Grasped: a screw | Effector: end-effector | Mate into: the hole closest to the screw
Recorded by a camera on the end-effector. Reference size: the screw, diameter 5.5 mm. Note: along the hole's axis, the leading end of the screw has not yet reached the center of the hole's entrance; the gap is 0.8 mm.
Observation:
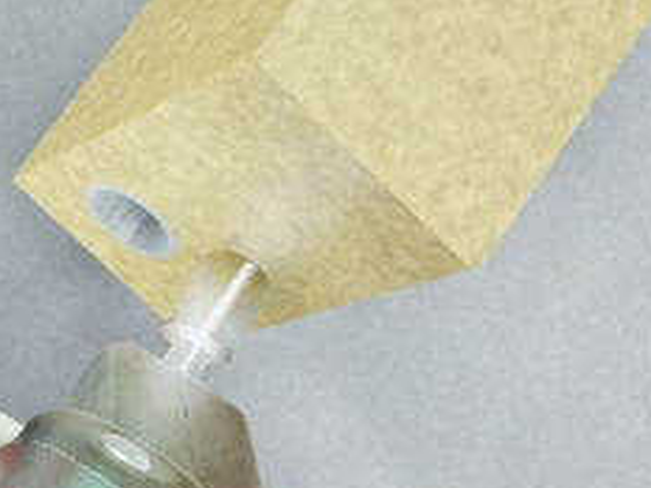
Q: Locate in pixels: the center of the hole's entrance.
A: [130, 221]
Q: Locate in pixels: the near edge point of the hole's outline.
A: [141, 204]
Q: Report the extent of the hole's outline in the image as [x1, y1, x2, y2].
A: [92, 189, 168, 252]
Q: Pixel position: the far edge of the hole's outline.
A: [119, 237]
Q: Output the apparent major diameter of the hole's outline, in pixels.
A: 90 px
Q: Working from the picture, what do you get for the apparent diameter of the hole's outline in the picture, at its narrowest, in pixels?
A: 39 px
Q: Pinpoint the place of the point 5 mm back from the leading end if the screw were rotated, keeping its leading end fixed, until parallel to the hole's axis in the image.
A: [205, 319]
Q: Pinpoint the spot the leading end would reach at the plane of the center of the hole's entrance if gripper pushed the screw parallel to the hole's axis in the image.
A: [246, 262]
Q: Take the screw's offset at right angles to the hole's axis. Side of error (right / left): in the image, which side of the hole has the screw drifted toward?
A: Right
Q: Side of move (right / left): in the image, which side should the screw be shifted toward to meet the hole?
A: Left
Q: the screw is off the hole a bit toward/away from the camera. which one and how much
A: toward, 6.1 mm
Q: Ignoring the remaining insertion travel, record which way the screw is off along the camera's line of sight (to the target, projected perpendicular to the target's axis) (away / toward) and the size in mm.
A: Toward, 6.1 mm
